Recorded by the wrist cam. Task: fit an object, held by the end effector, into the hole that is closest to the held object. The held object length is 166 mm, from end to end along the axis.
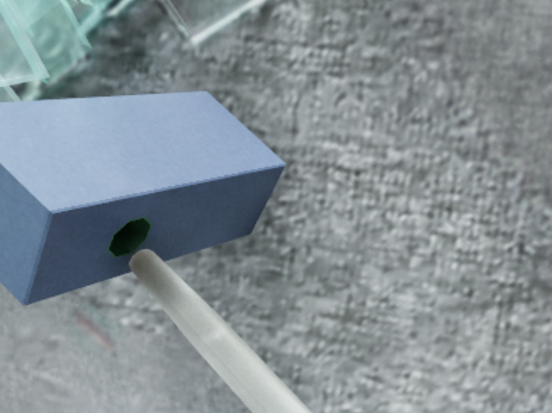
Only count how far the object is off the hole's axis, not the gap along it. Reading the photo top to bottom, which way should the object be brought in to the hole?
Toward the top
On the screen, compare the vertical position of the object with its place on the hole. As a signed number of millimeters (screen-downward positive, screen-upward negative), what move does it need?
-1.9 mm
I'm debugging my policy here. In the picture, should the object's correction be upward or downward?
Upward
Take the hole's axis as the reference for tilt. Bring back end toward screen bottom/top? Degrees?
Toward screen top, 3°
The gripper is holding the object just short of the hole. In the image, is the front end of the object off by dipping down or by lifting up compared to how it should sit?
up
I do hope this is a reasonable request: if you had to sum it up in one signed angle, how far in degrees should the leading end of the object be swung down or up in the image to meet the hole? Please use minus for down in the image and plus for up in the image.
-3°
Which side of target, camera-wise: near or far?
Far.
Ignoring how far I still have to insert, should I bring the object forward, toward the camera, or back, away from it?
I should bring it forward.
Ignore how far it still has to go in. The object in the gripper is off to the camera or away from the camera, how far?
Away from the camera, 8.2 mm.
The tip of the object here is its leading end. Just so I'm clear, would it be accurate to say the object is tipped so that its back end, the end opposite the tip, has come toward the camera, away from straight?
Yes
